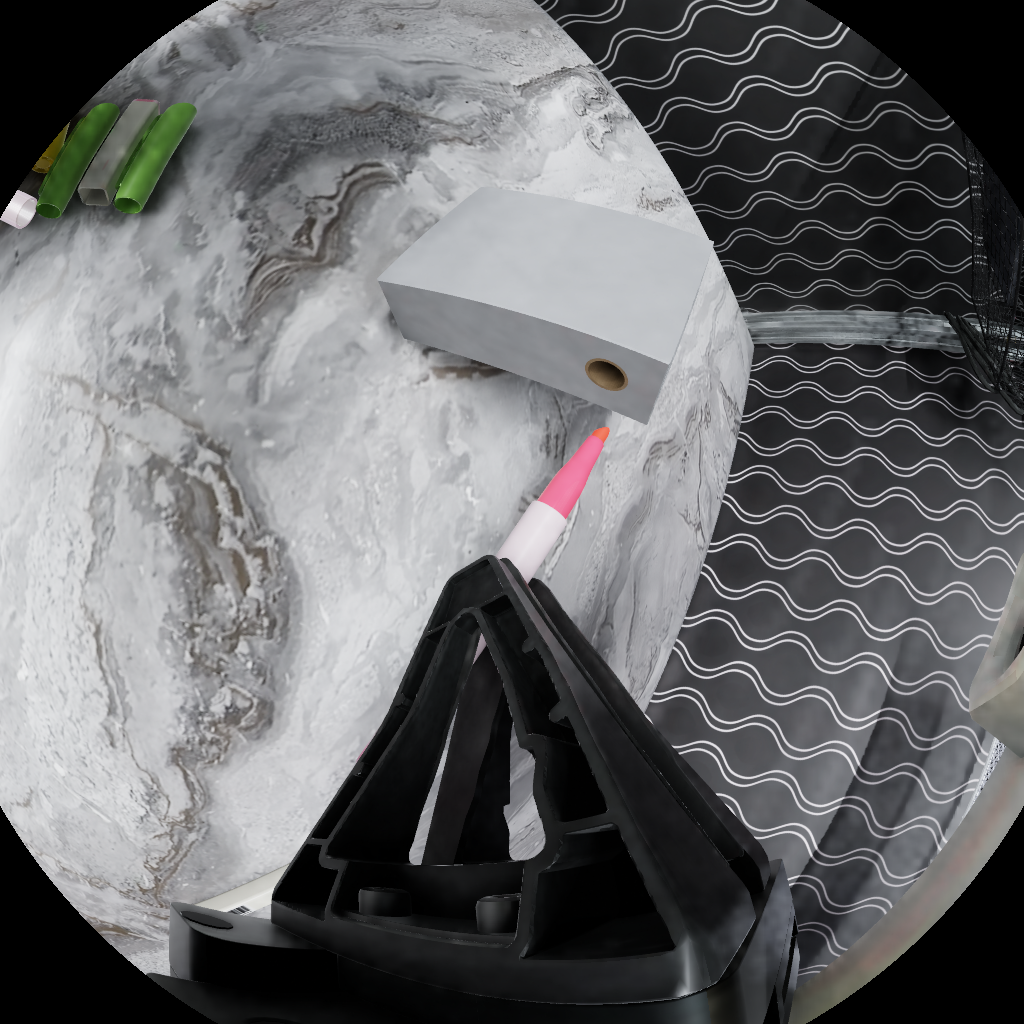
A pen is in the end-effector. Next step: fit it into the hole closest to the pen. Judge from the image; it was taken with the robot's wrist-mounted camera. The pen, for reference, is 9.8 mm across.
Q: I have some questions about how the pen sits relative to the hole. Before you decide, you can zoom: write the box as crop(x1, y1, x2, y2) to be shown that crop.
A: crop(480, 310, 720, 550)
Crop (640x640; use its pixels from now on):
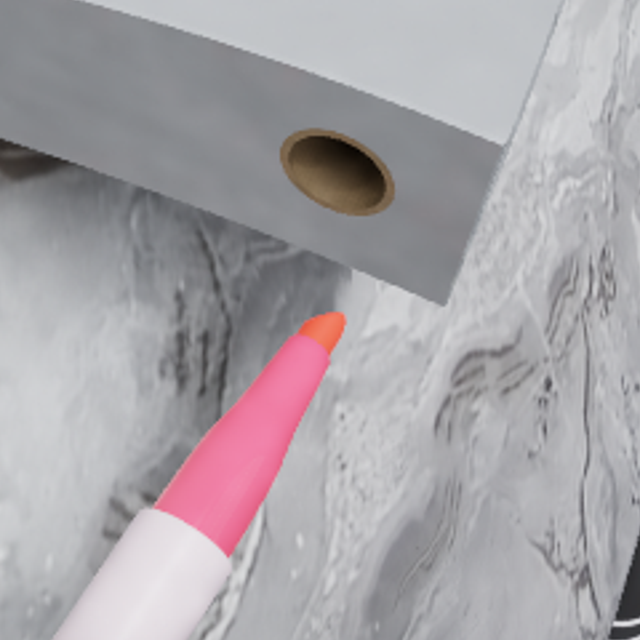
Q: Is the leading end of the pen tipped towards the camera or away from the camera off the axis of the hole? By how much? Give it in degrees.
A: Towards, 1 degree
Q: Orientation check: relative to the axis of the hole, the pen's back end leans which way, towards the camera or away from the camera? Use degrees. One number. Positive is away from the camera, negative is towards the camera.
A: 1
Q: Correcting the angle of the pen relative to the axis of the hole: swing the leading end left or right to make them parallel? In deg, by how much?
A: Left, 6 degrees
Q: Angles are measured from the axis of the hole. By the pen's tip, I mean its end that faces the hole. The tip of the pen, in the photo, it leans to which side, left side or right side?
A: right
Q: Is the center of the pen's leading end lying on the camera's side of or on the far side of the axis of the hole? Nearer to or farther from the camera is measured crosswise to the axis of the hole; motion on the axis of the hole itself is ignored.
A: Far side
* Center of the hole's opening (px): (336, 173)
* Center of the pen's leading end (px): (332, 313)
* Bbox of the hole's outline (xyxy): [288, 135, 386, 209]
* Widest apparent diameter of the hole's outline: 105 px
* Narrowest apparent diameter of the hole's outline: 62 px
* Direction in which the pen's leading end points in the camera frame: [0.55, -0.80, 0.22]
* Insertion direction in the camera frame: [0.46, -0.85, 0.25]
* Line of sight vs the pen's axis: 60 degrees
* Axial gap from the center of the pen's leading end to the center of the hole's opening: 13.1 mm
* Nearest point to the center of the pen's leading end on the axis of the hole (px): (286, 270)
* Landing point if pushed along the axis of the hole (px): (378, 216)
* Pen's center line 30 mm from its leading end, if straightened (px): (199, 581)
